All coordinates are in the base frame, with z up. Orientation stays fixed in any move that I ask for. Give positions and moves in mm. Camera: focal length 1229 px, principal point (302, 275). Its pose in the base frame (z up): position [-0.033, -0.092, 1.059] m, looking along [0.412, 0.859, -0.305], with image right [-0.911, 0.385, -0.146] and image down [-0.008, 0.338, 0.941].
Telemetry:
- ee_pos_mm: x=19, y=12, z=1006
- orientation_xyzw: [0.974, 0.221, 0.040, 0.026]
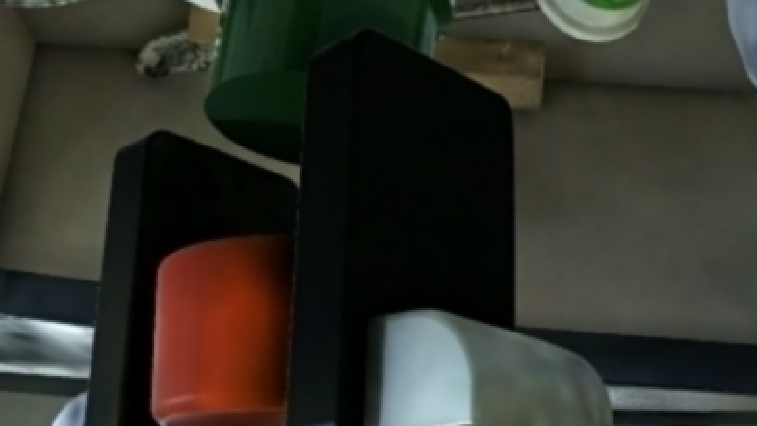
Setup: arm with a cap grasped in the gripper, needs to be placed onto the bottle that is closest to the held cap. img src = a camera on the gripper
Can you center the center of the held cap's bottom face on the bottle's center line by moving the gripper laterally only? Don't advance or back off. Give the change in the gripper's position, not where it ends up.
x=0, y=0, z=0
